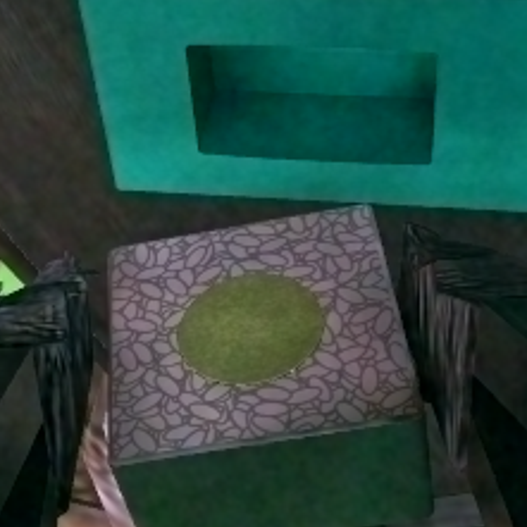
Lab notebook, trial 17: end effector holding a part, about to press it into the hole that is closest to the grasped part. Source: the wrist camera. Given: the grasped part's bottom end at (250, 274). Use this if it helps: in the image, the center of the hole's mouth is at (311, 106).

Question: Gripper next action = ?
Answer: Swing the part's tail end 12° left and 5° away from the camera, pivoting on its leading end. Twist it 6° clockwise, as seen from its tail end. Move the part 4.8 mm right and 3.0 mm toward the camera. Then guide it straight in.

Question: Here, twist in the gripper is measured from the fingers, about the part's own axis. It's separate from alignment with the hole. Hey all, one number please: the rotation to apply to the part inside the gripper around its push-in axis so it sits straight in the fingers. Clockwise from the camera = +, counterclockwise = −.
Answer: 8°

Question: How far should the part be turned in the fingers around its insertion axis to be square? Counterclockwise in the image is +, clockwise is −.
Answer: -8°
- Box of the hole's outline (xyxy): [184, 42, 439, 166]
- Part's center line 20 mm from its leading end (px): (262, 383)
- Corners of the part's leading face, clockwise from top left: (107, 245), (371, 199), (383, 302), (141, 343)
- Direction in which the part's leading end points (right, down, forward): [-0.07, -0.69, 0.72]
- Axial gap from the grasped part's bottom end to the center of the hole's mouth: 34.6 mm
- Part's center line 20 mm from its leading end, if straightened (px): (229, 389)
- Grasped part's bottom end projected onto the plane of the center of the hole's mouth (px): (279, 115)
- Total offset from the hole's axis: 5.7 mm
